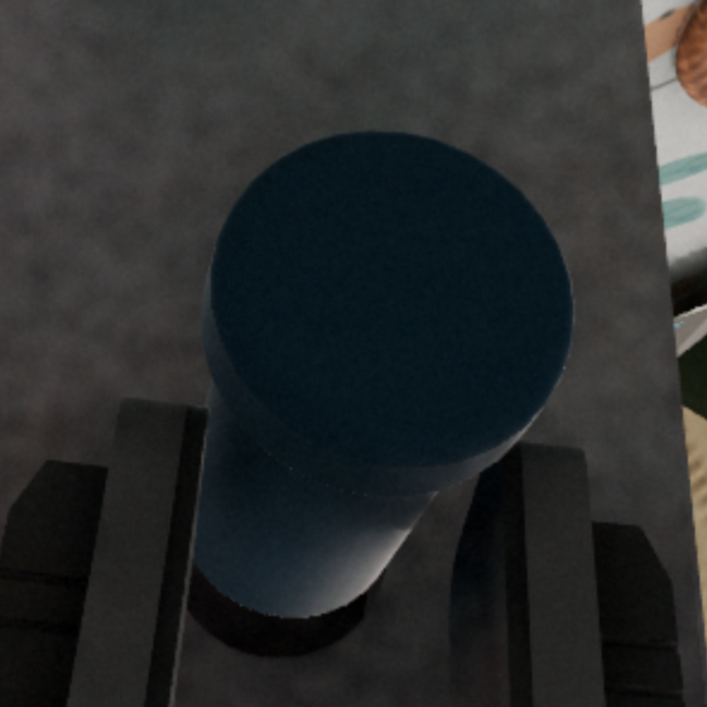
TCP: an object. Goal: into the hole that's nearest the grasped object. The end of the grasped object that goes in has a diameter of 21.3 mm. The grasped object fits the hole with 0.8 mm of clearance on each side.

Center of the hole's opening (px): [277, 549]
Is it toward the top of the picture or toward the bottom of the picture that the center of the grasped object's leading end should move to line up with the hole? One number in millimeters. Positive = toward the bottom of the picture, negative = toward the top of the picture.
+0.3
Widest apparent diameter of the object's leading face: 221 px
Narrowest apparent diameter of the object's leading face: 204 px
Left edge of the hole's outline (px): [167, 547]
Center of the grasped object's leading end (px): [287, 512]
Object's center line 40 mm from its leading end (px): [375, 333]
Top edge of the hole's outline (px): [278, 443]
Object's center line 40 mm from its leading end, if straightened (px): [321, 385]
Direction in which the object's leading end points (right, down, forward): [-0.17, 0.35, 0.92]
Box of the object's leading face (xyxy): [177, 410, 395, 618]
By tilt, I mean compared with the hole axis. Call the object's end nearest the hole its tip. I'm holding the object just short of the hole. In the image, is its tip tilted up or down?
Down
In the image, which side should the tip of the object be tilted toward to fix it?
Right
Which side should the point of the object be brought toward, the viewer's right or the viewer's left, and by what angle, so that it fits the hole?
The viewer's right, 6°
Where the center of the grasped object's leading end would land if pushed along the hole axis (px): [278, 546]
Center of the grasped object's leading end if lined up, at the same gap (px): [286, 515]
